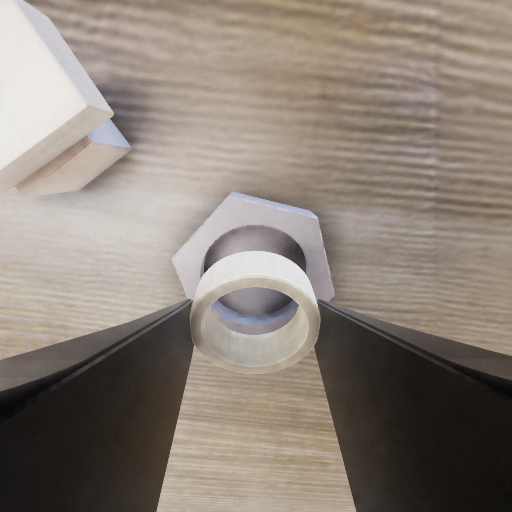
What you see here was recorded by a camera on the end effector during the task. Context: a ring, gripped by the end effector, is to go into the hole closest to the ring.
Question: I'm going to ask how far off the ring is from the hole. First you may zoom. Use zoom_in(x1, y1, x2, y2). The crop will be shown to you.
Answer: zoom_in(150, 160, 400, 410)
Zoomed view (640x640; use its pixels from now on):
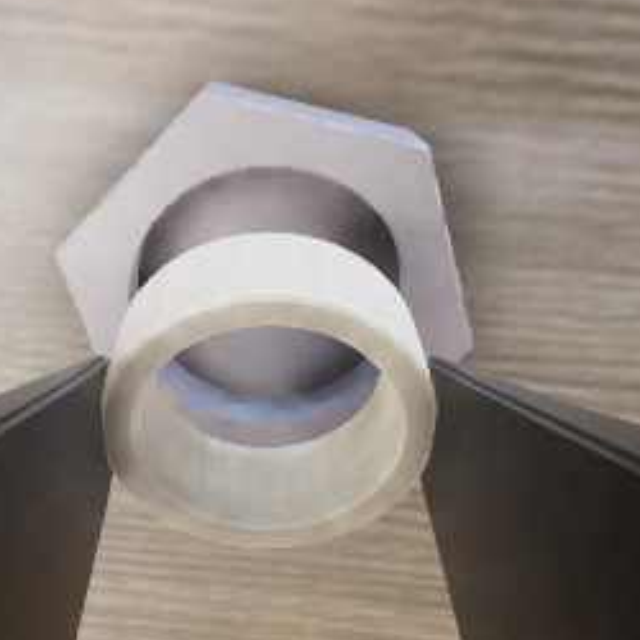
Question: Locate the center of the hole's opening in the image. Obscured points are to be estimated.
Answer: [269, 302]
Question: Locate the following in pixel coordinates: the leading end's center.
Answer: [267, 362]
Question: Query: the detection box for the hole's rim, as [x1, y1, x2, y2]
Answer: [128, 165, 409, 424]
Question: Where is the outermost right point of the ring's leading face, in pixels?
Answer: [416, 361]
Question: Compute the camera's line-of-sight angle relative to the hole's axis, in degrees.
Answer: 23°
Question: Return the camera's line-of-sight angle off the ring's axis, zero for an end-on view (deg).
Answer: 38°
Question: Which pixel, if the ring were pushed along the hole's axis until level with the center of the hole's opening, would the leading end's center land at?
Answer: [267, 315]
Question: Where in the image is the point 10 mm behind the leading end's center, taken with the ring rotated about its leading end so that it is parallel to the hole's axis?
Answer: [267, 398]
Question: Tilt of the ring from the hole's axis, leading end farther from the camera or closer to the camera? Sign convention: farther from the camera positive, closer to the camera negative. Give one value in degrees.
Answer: -11
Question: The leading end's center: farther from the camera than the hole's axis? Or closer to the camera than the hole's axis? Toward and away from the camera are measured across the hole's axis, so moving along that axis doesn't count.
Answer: farther
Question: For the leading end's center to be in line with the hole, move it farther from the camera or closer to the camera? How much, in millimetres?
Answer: closer, 2.3 mm
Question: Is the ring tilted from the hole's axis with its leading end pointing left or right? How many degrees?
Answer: left, 1°
